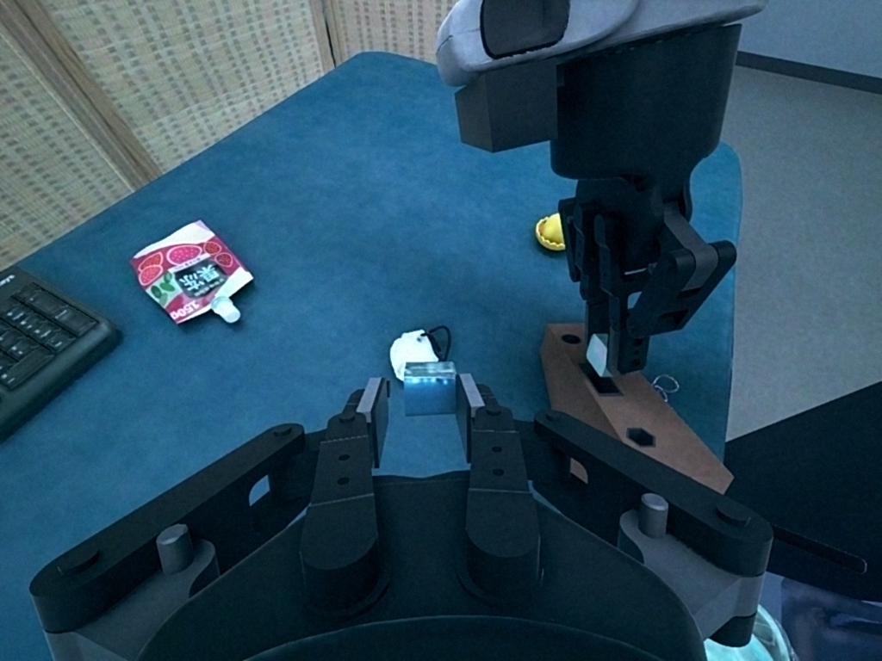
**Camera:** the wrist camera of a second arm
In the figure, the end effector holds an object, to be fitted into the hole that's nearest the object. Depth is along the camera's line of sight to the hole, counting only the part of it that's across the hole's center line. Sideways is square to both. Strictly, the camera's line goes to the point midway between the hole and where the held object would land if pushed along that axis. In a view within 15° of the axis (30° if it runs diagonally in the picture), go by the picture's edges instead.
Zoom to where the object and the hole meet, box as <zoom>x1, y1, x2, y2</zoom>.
<zoom>560, 300, 660, 400</zoom>
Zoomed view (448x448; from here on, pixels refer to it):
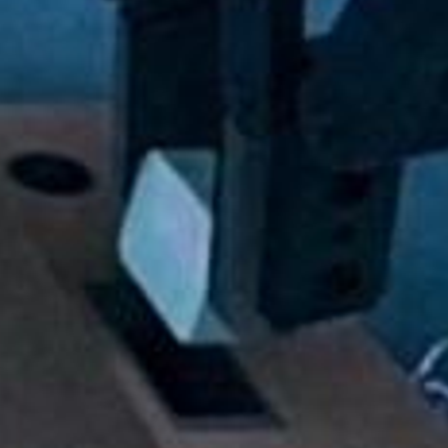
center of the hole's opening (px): [176, 351]
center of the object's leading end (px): [178, 297]
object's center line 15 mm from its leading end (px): [201, 219]
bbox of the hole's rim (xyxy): [93, 292, 269, 416]
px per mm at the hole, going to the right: 7.1
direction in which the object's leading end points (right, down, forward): [0.00, 0.86, 0.52]
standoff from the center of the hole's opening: 3.6 mm
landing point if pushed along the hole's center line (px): [173, 316]

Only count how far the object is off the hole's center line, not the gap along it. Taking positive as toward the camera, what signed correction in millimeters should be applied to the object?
+9.6 mm

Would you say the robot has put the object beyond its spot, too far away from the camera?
Yes

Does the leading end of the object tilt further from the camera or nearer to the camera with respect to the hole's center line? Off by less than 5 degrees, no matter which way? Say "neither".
neither

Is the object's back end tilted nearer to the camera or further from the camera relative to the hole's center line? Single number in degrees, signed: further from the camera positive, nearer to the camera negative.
-1.8

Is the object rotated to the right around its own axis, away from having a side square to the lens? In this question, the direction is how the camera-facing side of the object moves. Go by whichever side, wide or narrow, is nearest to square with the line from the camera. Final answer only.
yes
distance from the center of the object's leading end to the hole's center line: 9.8 mm
